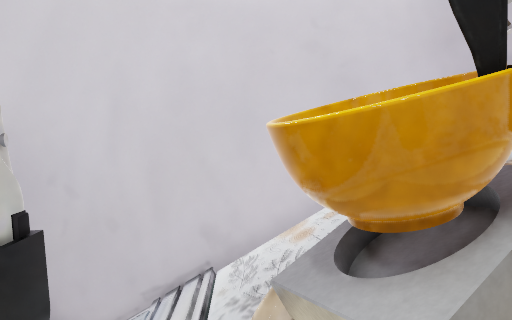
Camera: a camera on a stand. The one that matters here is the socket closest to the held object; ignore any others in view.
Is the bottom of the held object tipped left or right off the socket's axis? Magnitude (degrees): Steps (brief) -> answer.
Bottom at [402, 211]
50 mm back along its center line: [382, 112]
If it were straight, that would be at [353, 123]
The difference has a component of 31.5 px right
At about 2.18 px/mm, that's 31.5 / 2.18 = 14.4 mm
Its top leans asin(14.4 / 50) = 17° that way, so its bottom points left
Answer: left, 17°

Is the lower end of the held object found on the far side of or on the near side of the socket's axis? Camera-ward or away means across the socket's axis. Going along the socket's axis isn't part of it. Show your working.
Bottom at [402, 211], socket at [407, 225]
Gap along the axis ≈ 10.0 mm
Pushed straight in, it lands at [411, 228]
Its miss has a component of 4.3 px to the near side
Scale that way ≈ 0.86 px/mm
Offset = 4.3 / 0.86 = 5.0 mm
Answer: near side

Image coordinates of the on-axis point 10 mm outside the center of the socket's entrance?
[398, 208]

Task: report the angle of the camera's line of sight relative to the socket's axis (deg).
66°

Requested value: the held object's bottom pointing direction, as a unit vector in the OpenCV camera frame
[0.24, 0.96, 0.14]
